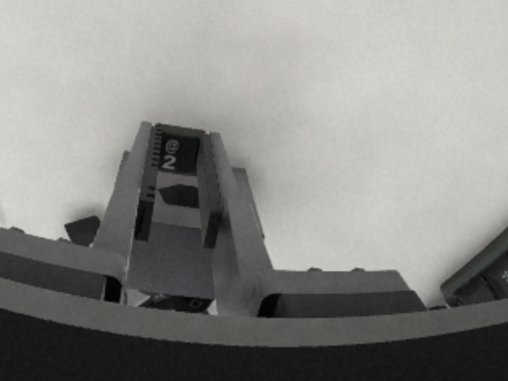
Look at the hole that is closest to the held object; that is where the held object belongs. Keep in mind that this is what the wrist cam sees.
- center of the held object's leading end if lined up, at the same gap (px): (193, 169)
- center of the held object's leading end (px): (172, 175)
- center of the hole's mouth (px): (187, 195)
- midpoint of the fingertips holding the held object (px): (178, 144)
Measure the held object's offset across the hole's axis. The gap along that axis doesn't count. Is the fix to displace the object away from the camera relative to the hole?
Yes
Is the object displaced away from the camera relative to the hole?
No
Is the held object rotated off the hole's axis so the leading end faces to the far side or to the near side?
near side
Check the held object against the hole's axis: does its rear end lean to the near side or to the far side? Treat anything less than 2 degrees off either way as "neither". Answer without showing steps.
far side
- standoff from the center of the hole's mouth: 1.19 cm
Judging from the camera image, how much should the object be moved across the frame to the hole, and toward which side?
7.0 mm toward the right
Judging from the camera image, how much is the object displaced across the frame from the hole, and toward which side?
7.0 mm toward the left
